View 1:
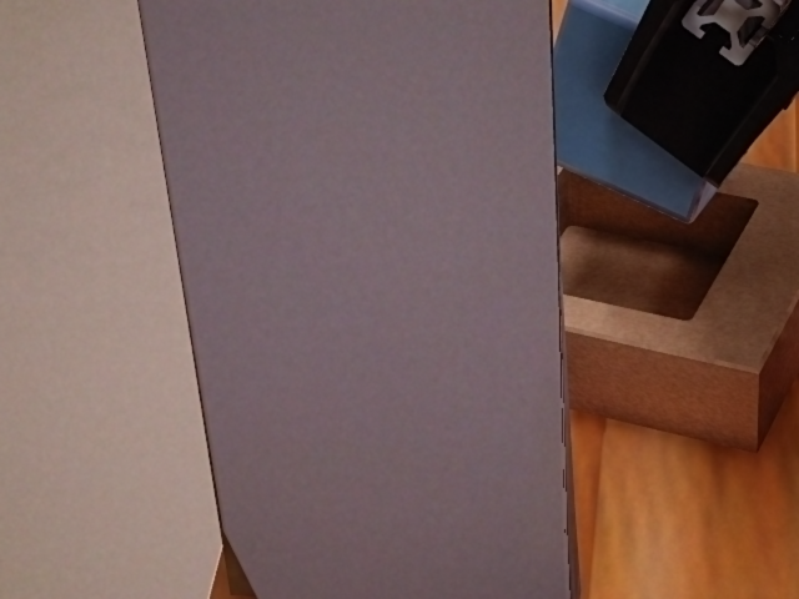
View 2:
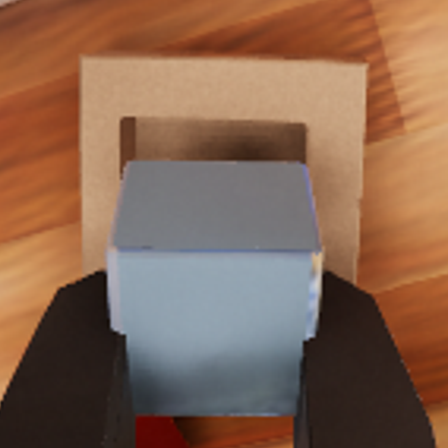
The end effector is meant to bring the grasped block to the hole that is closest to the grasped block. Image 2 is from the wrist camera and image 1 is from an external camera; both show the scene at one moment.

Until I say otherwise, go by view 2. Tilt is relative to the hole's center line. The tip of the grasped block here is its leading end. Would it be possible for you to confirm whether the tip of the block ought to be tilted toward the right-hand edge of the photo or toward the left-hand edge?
It ought to be tilted toward the right-hand edge.
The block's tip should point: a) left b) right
b
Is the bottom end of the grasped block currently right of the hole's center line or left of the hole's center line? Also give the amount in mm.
3.2 mm right
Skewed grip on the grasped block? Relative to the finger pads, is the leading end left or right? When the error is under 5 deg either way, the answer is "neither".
neither
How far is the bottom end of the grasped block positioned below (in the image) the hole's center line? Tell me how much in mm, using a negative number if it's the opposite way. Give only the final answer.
1.0
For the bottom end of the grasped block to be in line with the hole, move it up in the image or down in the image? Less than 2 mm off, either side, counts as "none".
none
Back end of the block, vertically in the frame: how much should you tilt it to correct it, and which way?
15°, up
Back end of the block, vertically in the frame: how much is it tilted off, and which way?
15°, down
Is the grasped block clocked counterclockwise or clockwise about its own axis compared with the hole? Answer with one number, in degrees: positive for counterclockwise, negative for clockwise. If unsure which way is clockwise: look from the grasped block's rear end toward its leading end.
-1
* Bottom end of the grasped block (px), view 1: (636, 153)
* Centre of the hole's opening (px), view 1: (625, 238)
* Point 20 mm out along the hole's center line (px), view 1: (623, 137)
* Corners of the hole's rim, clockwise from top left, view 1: (566, 162), (760, 200), (690, 322), (486, 277)
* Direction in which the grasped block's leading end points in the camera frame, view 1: [-0.22, 0.79, 0.57]
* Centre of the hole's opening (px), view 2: (210, 211)
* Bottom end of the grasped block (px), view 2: (215, 237)
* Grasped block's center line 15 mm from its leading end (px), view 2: (214, 286)
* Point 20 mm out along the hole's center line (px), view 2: (191, 239)
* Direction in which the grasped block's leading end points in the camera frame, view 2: [-0.05, -0.50, 0.87]
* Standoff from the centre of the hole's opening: 15.0 mm
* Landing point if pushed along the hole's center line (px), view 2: (227, 216)
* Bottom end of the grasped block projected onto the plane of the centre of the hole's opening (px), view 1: (637, 228)
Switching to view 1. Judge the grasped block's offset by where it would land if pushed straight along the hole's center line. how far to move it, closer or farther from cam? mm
closer, 2.7 mm
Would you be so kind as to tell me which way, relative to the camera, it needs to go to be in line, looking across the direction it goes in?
Toward the camera
